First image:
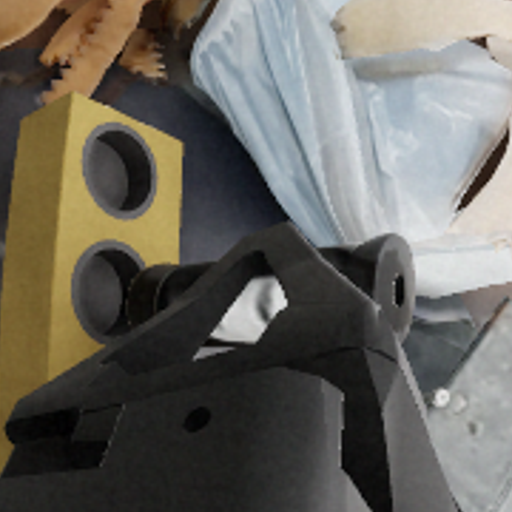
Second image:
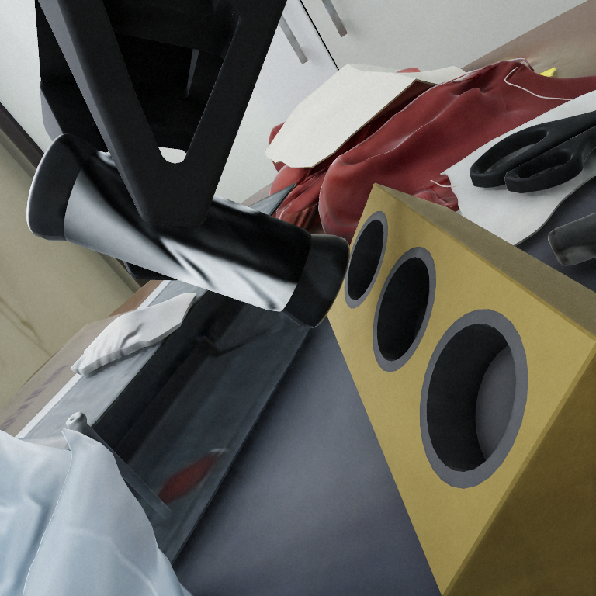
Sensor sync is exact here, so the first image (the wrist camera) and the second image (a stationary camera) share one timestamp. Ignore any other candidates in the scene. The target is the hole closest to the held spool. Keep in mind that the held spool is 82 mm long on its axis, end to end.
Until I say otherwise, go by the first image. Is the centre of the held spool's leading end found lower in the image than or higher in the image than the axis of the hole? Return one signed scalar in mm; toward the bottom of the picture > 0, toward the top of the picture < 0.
6
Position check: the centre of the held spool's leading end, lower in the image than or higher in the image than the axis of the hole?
lower
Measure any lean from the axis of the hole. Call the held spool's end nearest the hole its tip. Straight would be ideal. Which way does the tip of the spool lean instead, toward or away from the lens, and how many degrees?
Away from the lens, 4°
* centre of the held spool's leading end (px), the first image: (158, 307)
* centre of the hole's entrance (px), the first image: (114, 292)
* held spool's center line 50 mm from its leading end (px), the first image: (287, 299)
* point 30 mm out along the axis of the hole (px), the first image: (177, 285)
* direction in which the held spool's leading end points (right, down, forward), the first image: [-0.74, 0.07, 0.67]
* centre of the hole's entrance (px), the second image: (400, 308)
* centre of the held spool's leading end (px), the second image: (330, 284)
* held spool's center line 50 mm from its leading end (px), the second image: (168, 225)
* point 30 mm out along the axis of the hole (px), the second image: (307, 282)
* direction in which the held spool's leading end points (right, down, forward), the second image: [0.92, 0.32, 0.24]
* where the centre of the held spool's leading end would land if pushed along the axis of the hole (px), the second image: (393, 302)
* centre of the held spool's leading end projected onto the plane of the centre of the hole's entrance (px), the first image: (115, 310)
